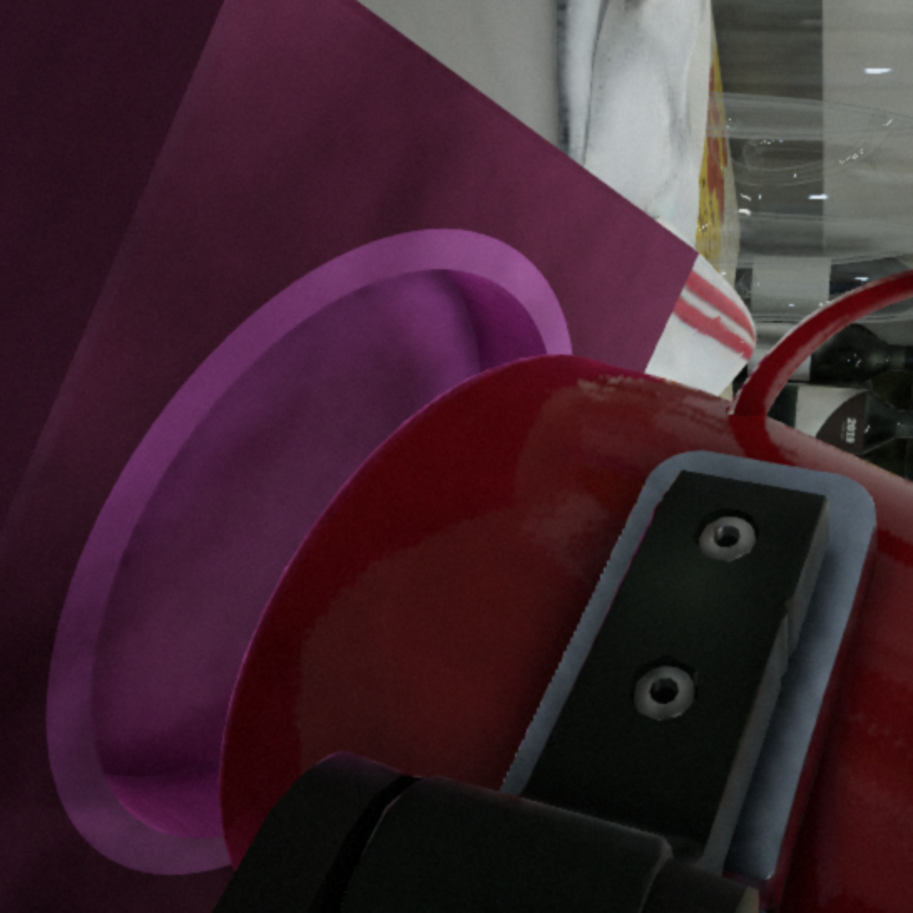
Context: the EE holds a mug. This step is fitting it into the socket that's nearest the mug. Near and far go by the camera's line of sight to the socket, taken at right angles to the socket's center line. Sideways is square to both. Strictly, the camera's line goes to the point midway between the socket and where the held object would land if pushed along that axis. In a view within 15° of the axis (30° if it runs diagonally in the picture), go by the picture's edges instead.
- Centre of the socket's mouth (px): x=363, y=560
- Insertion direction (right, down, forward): [-0.81, -0.40, 0.43]
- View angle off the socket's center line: 57°
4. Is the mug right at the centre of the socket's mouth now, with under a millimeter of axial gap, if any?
No
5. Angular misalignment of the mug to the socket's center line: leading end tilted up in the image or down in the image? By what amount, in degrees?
0°
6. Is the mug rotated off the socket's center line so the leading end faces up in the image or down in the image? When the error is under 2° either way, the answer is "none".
none
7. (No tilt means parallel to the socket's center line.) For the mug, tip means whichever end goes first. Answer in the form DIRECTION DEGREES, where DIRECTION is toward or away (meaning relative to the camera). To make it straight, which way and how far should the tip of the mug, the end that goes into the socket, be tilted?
toward 4
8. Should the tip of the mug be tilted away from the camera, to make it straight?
No
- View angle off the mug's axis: 59°
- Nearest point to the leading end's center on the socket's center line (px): x=457, y=620
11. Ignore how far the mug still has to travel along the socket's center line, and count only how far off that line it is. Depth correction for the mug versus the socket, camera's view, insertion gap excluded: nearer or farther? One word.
nearer
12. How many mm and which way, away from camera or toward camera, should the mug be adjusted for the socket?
1.8 mm toward the camera.
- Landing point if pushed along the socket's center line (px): x=365, y=571
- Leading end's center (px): x=459, y=630
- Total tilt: 4°
